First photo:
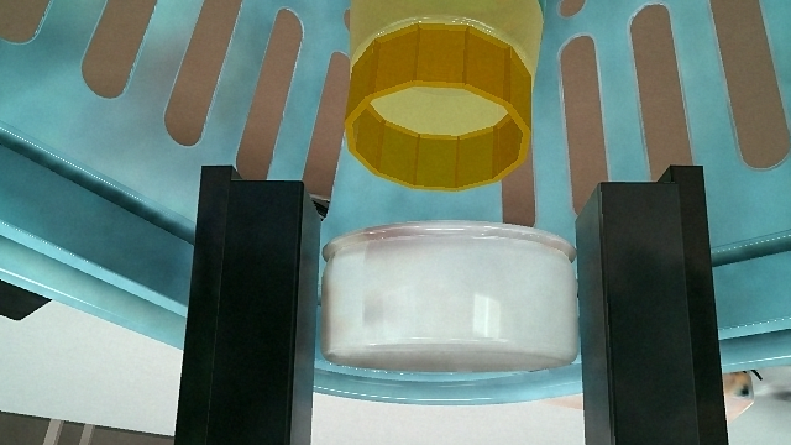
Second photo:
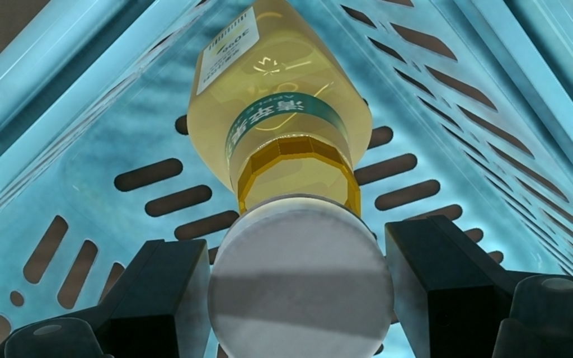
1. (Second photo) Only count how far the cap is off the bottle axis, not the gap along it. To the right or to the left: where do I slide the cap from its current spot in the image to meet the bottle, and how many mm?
To the right, 3.6 mm
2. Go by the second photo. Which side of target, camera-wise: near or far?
Far.
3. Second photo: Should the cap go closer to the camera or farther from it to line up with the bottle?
Closer
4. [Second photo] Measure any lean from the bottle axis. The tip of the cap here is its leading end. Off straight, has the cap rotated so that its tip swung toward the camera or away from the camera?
Away from the camera
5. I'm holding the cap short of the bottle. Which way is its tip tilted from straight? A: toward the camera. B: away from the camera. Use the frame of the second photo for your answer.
B
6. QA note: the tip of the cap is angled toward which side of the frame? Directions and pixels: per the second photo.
Right
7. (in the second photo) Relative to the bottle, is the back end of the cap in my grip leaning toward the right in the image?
No
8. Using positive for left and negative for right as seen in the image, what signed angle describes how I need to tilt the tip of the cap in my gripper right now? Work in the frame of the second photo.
2°
